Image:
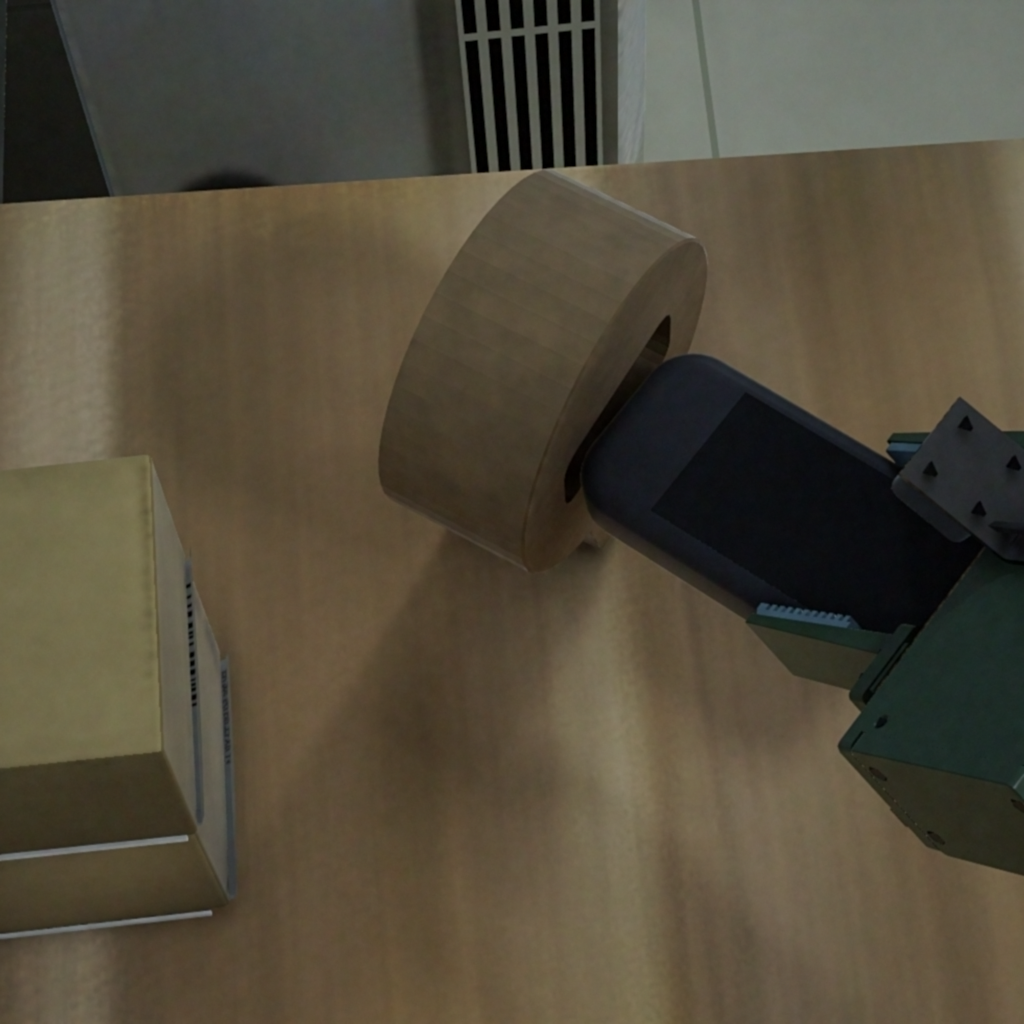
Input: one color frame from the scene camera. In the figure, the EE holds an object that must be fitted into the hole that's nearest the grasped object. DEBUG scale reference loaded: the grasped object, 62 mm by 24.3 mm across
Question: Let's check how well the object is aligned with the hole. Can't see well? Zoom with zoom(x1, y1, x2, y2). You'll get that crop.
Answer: zoom(394, 100, 1024, 730)
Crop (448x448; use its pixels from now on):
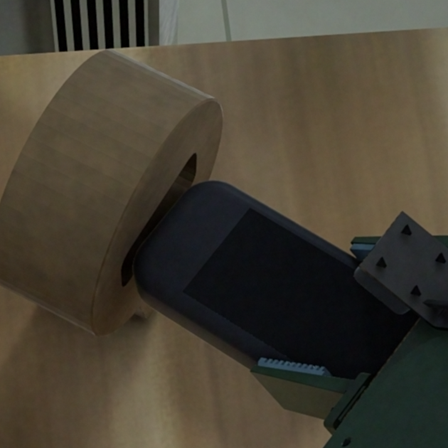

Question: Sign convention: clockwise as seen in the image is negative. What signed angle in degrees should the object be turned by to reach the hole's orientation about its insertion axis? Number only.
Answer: -3

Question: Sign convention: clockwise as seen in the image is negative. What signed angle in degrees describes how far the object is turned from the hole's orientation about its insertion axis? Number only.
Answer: 3

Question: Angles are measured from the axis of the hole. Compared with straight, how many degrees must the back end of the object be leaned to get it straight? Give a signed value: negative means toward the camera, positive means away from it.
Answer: +7°

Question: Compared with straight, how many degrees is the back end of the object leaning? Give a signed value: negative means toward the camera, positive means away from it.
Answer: -7°

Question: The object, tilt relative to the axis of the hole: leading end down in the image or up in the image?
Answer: up

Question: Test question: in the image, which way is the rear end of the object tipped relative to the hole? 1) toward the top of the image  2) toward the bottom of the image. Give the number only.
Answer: 2

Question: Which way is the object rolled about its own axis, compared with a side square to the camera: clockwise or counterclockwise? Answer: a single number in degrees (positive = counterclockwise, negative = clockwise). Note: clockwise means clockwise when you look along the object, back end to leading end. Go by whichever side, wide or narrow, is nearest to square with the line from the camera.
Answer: -21
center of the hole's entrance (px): (159, 219)
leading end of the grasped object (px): (162, 228)
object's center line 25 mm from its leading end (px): (209, 257)
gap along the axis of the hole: 3.3 mm
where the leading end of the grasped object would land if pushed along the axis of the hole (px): (156, 225)
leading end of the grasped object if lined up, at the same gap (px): (166, 222)
